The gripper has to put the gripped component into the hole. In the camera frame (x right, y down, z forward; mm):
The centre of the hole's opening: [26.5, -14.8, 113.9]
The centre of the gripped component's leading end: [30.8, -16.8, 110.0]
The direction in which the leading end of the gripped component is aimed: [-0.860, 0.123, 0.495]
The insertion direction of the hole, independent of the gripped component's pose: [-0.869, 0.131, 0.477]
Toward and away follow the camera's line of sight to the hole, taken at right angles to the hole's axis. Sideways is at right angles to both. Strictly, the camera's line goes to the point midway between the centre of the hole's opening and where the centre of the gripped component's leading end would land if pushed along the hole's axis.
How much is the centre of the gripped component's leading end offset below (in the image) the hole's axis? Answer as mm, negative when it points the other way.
-1.5
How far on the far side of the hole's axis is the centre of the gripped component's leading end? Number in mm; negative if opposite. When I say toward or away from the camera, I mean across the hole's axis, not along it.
-1.2
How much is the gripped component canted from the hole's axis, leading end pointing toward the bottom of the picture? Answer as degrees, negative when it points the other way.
0
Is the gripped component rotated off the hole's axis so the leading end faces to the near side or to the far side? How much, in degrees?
Far side, 1°
